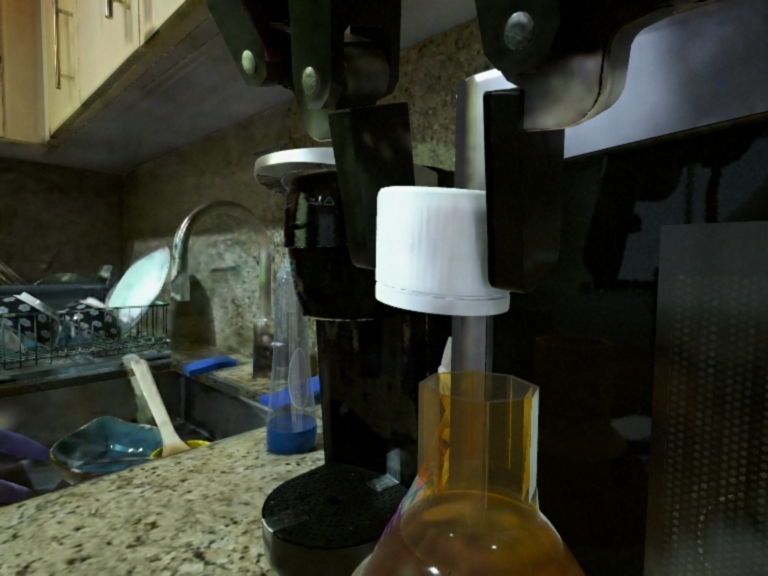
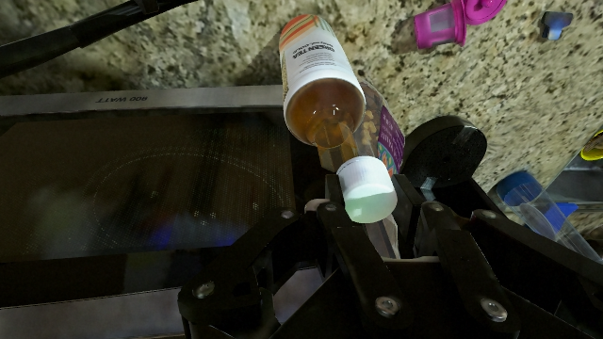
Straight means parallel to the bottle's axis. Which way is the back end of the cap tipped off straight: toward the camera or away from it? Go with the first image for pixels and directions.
The back end is tipped toward the camera.
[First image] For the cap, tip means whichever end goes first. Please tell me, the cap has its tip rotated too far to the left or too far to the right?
Too far to the left.
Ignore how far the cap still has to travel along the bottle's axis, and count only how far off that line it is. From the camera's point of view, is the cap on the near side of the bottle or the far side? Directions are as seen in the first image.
The far side.
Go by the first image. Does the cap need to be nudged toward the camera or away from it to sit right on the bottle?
Toward it
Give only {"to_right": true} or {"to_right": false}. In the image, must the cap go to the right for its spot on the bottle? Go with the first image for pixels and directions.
{"to_right": true}
